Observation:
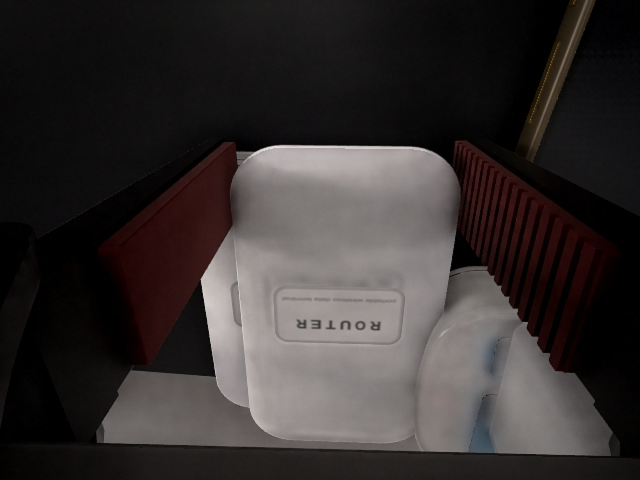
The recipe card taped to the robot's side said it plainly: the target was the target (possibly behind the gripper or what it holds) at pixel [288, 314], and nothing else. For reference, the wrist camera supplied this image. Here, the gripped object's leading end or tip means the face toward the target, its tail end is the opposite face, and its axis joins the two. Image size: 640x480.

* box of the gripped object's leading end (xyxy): [225, 144, 468, 442]
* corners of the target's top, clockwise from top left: [189, 178], [378, 181], [359, 413], [225, 408]
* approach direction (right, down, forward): [0.03, -0.47, 0.88]
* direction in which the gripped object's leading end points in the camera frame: [0.04, -0.41, 0.91]
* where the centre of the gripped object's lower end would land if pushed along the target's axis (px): [340, 291]

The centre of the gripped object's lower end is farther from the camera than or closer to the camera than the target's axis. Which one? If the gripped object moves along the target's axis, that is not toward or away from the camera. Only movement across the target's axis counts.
closer

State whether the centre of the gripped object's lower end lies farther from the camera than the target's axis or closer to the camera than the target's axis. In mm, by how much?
12.0 mm closer

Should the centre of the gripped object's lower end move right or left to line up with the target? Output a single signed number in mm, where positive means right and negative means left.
-17.7

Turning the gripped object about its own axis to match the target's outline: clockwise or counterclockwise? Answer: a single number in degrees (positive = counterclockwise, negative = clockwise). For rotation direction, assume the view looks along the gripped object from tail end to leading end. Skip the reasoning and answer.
-0.3

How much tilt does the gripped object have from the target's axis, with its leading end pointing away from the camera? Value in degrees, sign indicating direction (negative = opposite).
3.9

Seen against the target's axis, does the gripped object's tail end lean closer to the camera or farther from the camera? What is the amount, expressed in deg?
3.9 degrees closer

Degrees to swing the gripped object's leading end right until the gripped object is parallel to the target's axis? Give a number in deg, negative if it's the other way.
-0.5
